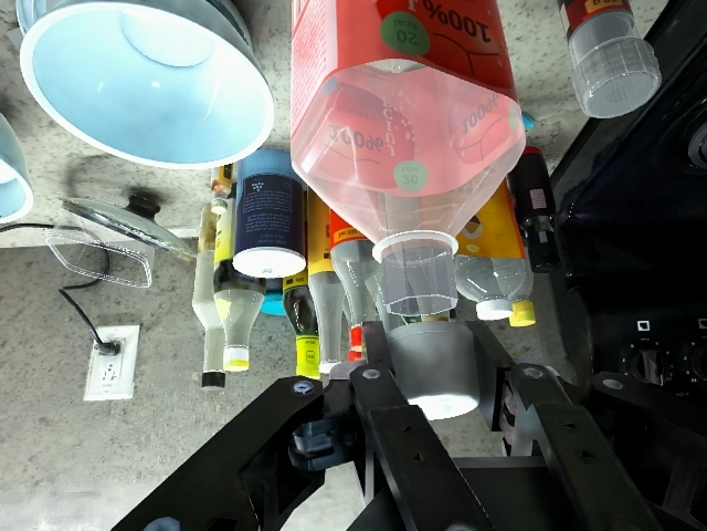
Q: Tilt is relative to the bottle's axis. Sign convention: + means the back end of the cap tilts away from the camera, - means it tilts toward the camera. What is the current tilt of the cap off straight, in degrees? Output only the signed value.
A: -11
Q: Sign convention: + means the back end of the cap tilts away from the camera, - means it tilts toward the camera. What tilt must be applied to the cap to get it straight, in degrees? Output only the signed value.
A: +11
